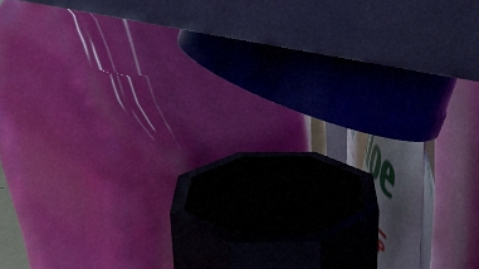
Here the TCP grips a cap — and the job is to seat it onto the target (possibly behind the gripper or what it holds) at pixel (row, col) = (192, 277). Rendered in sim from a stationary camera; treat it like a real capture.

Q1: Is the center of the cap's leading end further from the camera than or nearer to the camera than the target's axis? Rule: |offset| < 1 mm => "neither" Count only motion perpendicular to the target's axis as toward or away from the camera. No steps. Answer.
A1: further
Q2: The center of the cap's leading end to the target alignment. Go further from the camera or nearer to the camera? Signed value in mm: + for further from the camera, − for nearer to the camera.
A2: -1.5
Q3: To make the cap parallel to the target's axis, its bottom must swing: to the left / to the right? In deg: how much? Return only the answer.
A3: right, 19 degrees
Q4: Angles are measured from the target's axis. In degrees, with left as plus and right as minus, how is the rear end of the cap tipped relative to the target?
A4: -19°
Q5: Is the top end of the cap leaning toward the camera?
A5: No
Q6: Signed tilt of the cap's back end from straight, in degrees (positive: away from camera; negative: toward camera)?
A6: +9°
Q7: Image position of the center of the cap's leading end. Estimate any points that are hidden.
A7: [310, 87]
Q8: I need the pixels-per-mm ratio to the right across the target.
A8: 9.4
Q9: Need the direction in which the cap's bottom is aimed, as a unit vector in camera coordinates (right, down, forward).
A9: [-0.36, 0.90, 0.26]
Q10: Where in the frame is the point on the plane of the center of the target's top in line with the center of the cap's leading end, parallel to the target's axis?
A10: [310, 186]
